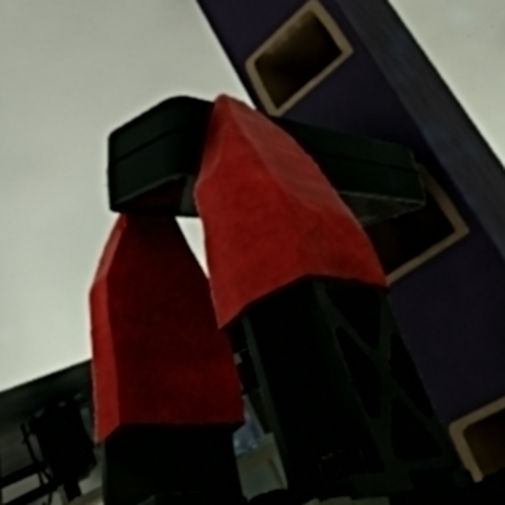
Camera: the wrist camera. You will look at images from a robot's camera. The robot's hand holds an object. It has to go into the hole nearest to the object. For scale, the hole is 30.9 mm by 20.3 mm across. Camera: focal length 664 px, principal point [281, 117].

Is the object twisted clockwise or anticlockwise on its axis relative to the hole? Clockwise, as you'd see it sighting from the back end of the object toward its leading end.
Clockwise
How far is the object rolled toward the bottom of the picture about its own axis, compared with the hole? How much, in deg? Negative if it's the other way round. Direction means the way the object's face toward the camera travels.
16
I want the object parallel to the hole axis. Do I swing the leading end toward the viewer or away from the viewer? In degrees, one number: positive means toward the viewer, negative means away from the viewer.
-6
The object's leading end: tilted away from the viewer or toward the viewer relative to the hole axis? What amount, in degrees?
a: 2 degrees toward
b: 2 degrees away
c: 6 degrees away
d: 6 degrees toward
d
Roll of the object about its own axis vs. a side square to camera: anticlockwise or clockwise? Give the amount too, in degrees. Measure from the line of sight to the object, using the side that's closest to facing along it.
Anticlockwise, 24 degrees
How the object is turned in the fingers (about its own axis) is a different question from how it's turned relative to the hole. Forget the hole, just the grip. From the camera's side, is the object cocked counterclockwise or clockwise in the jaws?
clockwise
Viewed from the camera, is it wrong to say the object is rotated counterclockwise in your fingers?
Yes
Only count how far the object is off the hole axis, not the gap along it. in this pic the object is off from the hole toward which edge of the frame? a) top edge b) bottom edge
a
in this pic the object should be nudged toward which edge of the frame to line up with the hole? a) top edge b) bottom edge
b
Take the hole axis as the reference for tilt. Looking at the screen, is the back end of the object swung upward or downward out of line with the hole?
upward
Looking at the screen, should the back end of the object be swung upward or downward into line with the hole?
downward
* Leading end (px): [386, 189]
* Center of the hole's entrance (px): [395, 228]
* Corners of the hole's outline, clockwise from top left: [341, 225], [417, 170], [455, 231], [374, 283]
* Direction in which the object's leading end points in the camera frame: [0.67, 0.16, 0.72]
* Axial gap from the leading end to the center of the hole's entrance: 4.2 mm
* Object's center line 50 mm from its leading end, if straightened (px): [290, 195]
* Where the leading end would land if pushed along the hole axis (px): [392, 188]
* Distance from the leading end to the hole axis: 11.6 mm
